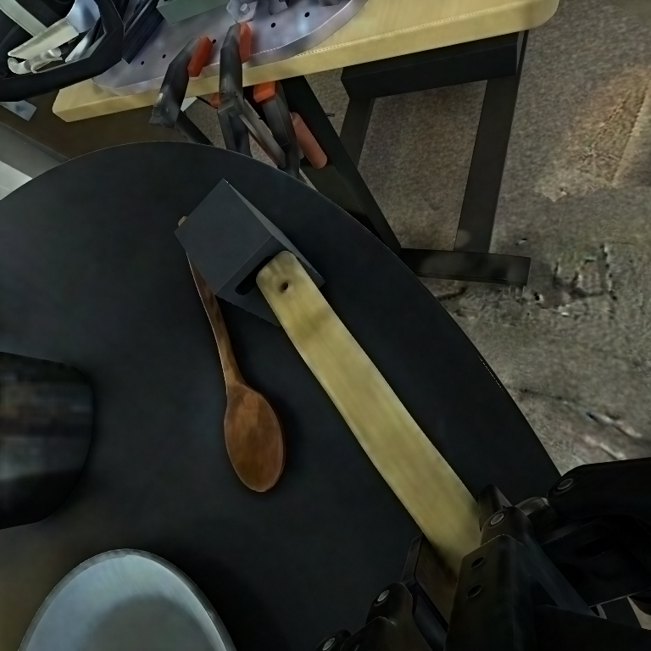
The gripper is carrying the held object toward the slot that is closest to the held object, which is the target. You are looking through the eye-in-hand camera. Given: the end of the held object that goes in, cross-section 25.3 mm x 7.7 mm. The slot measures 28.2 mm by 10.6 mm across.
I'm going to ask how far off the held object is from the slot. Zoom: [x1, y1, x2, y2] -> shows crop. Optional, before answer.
[190, 130, 470, 410]
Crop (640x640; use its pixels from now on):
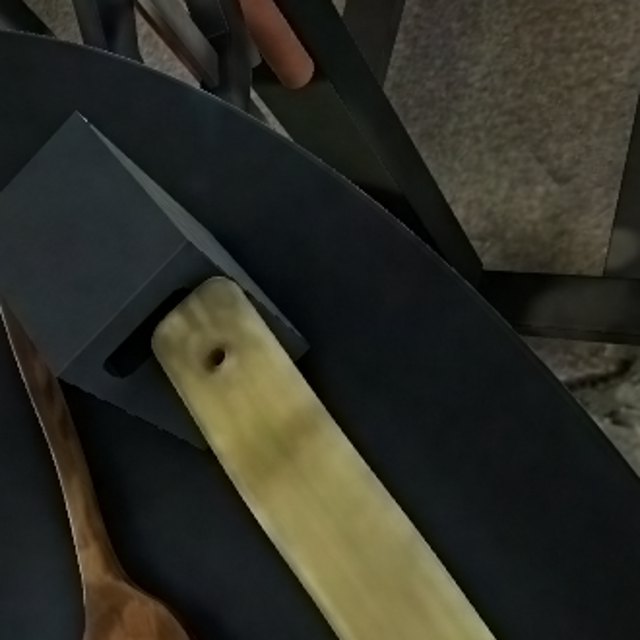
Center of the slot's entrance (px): [152, 333]
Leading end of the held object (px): [186, 305]
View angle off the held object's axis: 49 degrees
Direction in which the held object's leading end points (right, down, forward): [-0.51, -0.72, 0.48]
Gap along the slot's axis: 0.0025 m
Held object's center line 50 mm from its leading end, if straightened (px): [306, 452]
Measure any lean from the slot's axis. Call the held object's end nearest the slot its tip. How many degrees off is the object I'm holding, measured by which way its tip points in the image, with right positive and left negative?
3°
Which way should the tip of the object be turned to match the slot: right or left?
Left
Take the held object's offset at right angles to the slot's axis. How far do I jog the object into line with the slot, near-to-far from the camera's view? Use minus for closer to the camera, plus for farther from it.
+3.5 mm
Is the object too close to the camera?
Yes.
